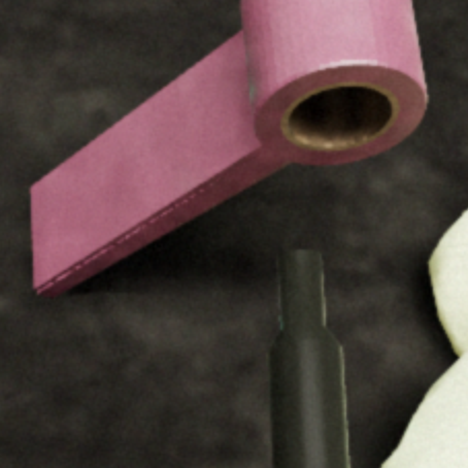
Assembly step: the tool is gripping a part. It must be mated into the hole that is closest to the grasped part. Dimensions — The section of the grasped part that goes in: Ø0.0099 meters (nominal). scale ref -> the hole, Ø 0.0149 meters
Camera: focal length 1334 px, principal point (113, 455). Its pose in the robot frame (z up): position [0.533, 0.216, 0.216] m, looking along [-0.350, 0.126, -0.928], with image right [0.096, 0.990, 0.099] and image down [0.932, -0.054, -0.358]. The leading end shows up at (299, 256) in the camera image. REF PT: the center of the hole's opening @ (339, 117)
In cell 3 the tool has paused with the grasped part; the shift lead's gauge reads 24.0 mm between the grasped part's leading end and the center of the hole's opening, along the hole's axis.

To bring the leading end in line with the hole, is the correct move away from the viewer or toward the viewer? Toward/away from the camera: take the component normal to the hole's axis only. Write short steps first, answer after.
Leading end at (299, 256), hole at (339, 117)
Gap along the axis ≈ 24.0 mm
Pushed straight in, it lands at (281, 106)
Its miss has a component of 20.4 px toward the viewer
Scale that way ≈ 4.05 px/mm
Offset = 20.4 / 4.05 = 5.0 mm
Answer: away

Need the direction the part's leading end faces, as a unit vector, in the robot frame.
[-0.98, 0.04, 0.21]

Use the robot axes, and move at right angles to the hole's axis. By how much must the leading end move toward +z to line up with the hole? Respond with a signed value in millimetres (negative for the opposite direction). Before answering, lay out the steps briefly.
Move to the right ≈ 7.9 mm, along [0.04, 0.95, 0.30]
Move away from the viewer ≈ 5.0 mm, along [0.01, 0.30, -0.95]
z: 7.9 × 0.3 + 5.0 × -0.95 = -2.4 mm
Answer: -2.4

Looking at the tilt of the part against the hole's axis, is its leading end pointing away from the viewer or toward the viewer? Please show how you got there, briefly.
If it were straight, the part would be seen about 62° from end-on
It's seen about 73° from end-on
Its rear end leans 73 - 62 = 11° away from the viewer, so its leading end points toward the viewer
Answer: toward

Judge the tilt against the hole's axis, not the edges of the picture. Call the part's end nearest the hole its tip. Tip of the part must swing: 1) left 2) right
1

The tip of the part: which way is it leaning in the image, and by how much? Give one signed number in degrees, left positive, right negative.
-4°

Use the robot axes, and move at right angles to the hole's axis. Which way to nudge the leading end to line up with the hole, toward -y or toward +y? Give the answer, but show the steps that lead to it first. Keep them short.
Move to the right ≈ 7.9 mm, along [0.04, 0.95, 0.30]
Move away from the viewer ≈ 5.0 mm, along [0.01, 0.30, -0.95]
y: 7.9 × 0.95 + 5.0 × 0.3 = 9.0 mm
Answer: +y

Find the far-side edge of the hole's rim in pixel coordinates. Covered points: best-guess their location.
(342, 146)

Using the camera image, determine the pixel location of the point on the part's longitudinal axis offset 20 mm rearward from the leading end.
(306, 401)

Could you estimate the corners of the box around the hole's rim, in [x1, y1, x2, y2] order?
[287, 85, 392, 147]

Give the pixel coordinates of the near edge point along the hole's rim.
(337, 87)

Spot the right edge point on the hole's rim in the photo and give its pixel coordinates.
(392, 109)

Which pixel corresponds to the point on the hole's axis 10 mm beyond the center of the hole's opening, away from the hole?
(347, 177)

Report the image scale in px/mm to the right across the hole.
7.1

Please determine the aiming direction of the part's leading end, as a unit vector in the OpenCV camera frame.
[-0.03, -0.99, 0.16]

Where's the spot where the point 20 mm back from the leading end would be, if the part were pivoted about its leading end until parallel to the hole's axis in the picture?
(314, 392)

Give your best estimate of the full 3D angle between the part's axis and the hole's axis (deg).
12°

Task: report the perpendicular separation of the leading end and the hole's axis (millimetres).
9.4 mm
